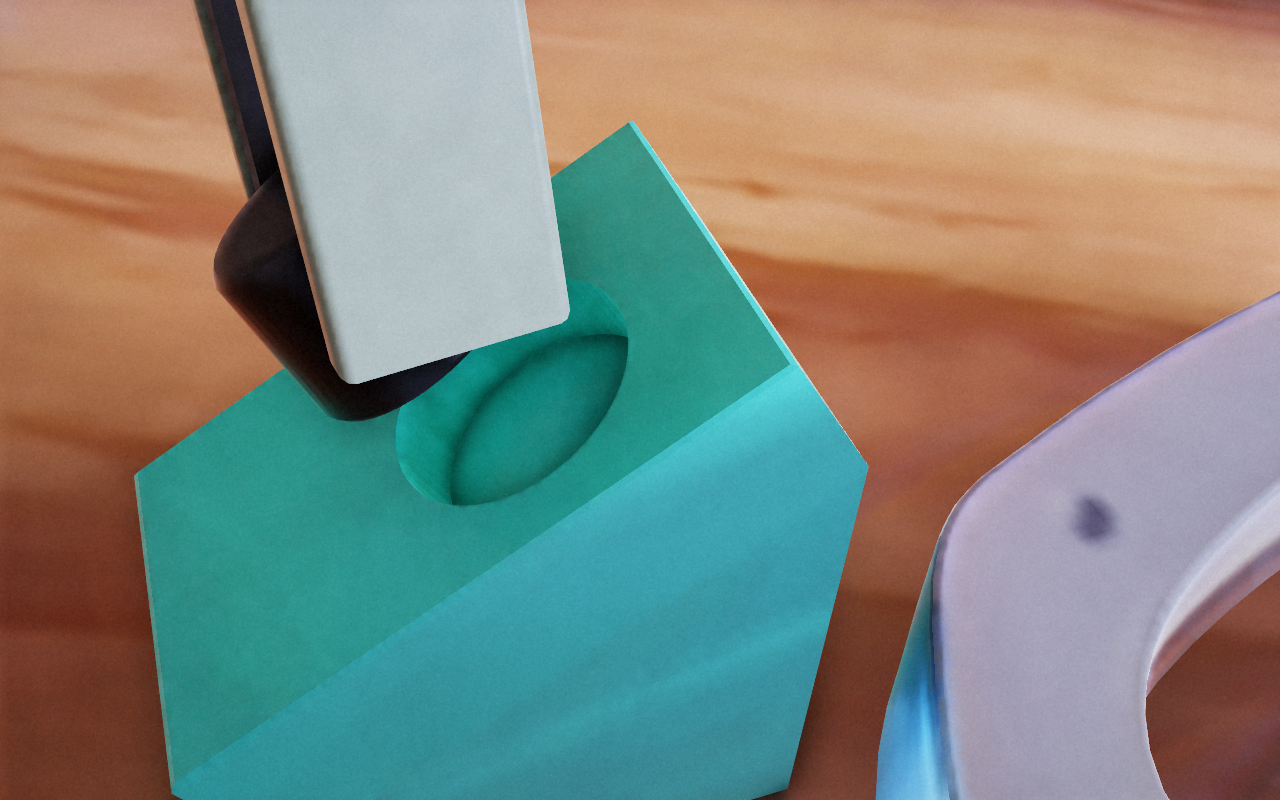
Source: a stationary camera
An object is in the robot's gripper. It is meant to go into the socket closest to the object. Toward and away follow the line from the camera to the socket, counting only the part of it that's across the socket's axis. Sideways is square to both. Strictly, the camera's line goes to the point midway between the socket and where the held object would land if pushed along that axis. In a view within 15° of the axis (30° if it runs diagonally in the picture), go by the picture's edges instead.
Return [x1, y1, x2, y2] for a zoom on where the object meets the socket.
[180, 160, 750, 730]
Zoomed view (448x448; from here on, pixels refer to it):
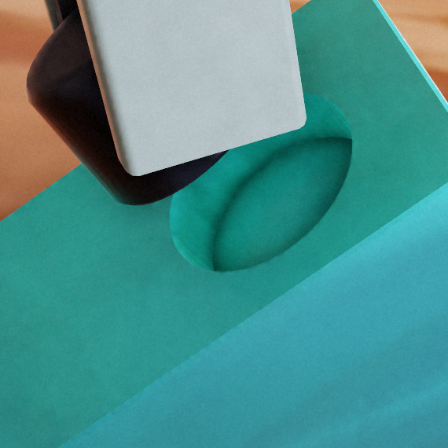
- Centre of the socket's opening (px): (258,178)
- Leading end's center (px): (188,127)
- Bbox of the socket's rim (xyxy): [169, 92, 352, 271]
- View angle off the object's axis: 66 degrees
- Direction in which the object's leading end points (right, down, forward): [0.57, 0.63, 0.53]
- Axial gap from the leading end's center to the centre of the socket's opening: 16 mm
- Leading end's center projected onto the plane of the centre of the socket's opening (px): (249,188)
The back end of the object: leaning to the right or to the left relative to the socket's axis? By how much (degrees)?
0 degrees
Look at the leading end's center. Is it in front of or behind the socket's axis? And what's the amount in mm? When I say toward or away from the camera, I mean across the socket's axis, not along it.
0 mm
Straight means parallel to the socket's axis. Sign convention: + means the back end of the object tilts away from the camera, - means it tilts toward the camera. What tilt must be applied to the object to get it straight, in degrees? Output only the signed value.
-12
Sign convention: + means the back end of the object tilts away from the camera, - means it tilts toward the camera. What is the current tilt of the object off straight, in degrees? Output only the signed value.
+12
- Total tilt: 12 degrees
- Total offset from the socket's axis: 2 mm
